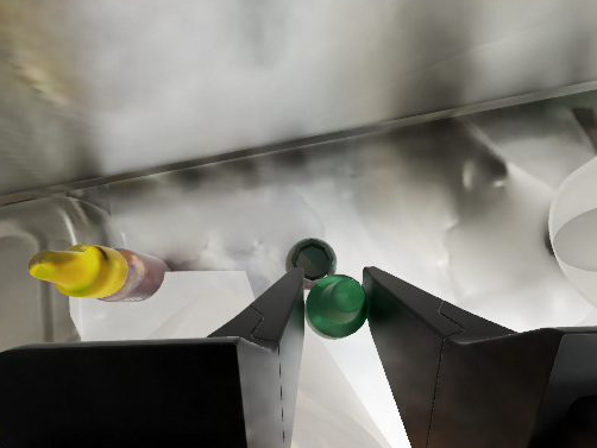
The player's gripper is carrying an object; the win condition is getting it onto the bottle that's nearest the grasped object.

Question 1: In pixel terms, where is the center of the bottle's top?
(312, 259)
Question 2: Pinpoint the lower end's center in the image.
(333, 309)
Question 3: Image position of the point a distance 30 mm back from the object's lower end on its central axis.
(342, 293)
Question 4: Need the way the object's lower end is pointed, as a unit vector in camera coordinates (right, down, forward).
[-0.02, 0.37, 0.93]
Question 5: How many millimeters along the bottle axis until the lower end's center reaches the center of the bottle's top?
Unclear when looking along the axis: probably 0 to 11 mm. A look from the side would help.
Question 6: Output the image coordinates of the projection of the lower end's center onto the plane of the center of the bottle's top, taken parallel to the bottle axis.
(332, 308)
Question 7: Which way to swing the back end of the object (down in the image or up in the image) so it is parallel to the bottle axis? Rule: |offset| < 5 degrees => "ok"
Down
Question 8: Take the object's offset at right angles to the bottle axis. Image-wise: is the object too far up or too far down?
Too far down
